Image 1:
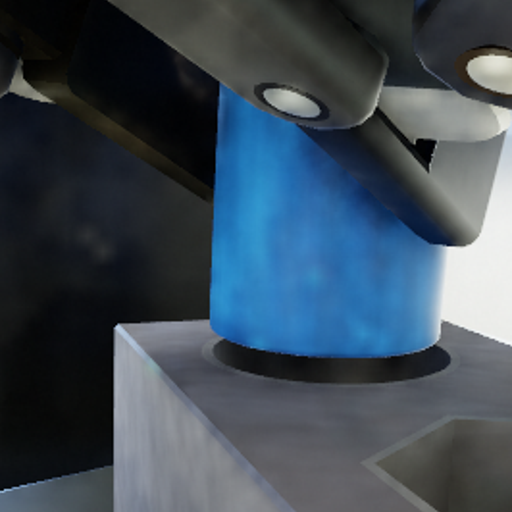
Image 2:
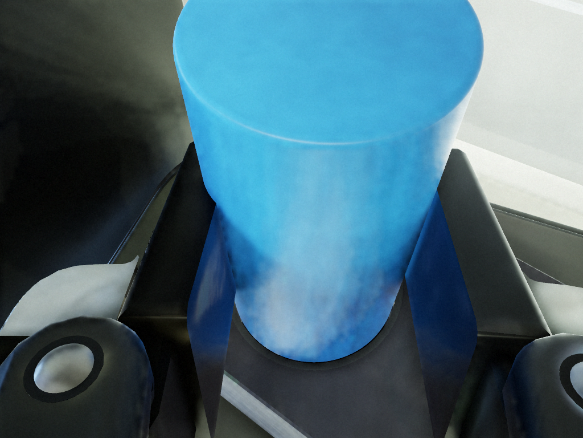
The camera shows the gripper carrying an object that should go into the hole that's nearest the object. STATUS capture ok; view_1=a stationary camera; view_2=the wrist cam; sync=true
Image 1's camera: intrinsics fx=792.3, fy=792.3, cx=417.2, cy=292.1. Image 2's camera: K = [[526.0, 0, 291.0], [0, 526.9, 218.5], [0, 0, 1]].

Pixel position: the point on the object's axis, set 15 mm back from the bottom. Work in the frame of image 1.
[333, 224]
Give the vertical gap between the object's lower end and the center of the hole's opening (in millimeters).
3
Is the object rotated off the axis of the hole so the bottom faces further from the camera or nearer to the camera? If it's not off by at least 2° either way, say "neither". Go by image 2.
neither
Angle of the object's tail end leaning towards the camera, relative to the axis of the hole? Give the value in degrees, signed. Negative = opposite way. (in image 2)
-1
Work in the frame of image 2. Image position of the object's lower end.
[313, 284]
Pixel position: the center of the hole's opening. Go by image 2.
[314, 282]
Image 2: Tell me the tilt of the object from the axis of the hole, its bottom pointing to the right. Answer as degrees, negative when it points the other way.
-1
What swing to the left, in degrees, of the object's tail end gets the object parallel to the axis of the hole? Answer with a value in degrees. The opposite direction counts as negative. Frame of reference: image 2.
+1
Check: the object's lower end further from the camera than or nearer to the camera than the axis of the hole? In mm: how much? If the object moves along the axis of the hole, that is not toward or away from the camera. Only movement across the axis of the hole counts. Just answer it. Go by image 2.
2 mm nearer
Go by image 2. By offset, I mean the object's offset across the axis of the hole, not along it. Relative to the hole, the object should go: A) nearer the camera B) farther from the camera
B
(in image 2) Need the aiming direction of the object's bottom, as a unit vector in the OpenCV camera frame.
[0.01, 0.53, 0.85]
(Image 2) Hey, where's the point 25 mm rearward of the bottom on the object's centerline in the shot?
[317, 217]
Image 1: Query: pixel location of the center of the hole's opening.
[333, 351]
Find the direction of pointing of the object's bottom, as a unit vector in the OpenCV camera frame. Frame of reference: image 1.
[-0.08, 0.98, 0.16]
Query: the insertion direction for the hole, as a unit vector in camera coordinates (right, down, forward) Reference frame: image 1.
[-0.07, 0.98, 0.16]
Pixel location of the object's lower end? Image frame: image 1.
[326, 331]
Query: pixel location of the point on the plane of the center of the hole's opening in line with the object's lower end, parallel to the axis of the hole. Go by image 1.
[325, 353]
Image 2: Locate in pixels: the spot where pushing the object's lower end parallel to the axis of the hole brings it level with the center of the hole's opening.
[313, 291]
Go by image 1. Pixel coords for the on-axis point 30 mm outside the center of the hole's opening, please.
[344, 136]
